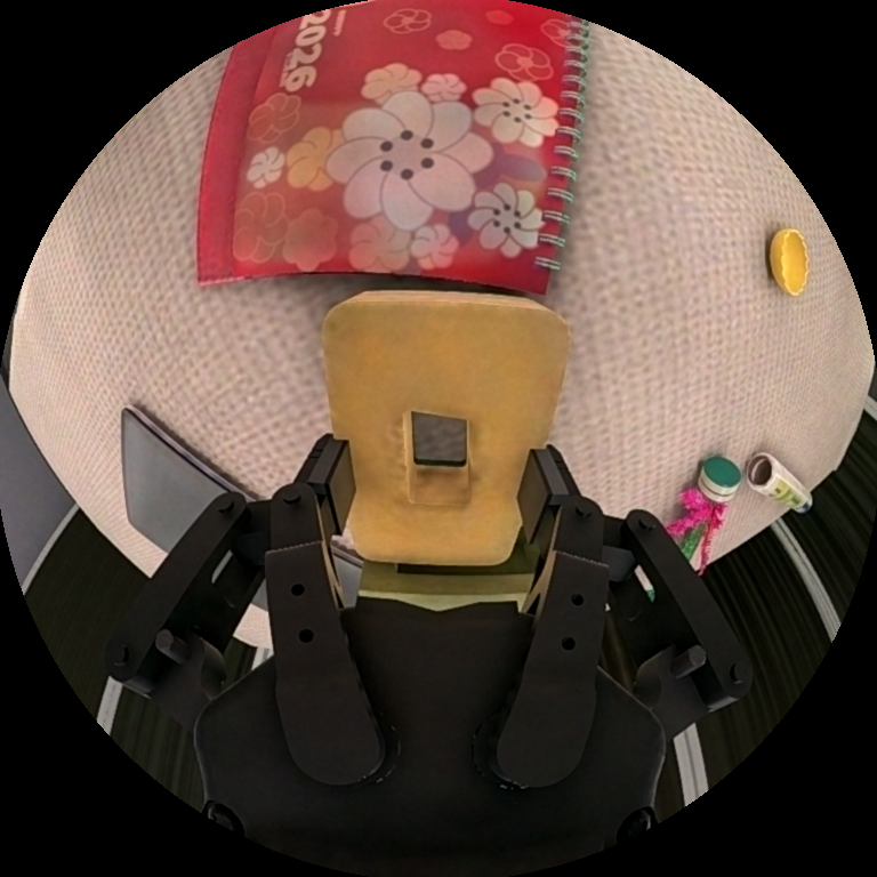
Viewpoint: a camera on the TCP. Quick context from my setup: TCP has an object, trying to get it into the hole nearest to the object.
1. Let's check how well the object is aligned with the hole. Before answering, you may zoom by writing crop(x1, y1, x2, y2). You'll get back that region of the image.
crop(190, 270, 580, 660)
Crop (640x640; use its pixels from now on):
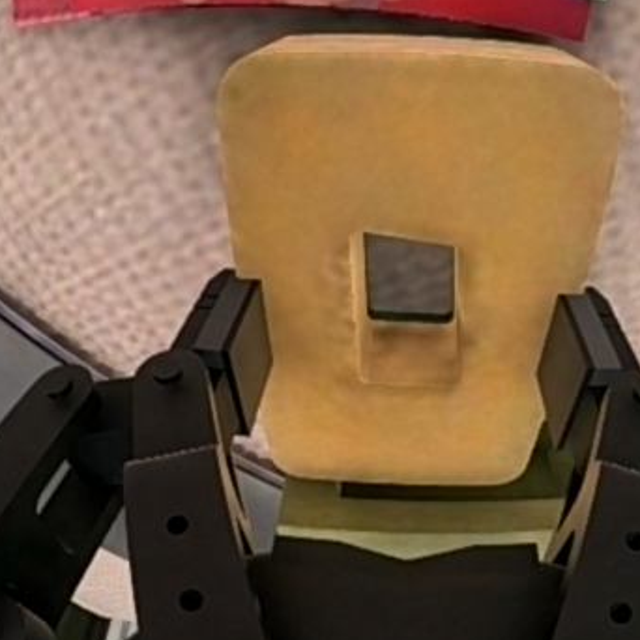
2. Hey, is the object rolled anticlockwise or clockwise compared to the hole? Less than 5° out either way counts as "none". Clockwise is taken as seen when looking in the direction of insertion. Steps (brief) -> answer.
Across its leading end, its midline runs from (295, 440) to (501, 448)
Matched to the hole, that would run from (295, 442) to (501, 446)
So it's rolled about 1° clockwise
Answer: none
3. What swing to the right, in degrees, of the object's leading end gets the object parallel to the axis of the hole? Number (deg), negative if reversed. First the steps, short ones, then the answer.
Leading end at (398, 446)
50 mm back along its center line: (405, 316)
If it were straight, that would be at (412, 318)
The difference has a component of 6.8 px to the left
At about 4.25 px/mm, that's 6.8 / 4.25 = 1.6 mm
Its back end leans asin(1.6 / 50) = 2° that way, so its leading end points to the right
Answer: -2
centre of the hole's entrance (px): (460, 458)
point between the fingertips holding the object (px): (408, 294)
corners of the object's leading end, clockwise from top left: (303, 406), (496, 414), (506, 486), (287, 478)
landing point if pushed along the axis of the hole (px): (398, 448)
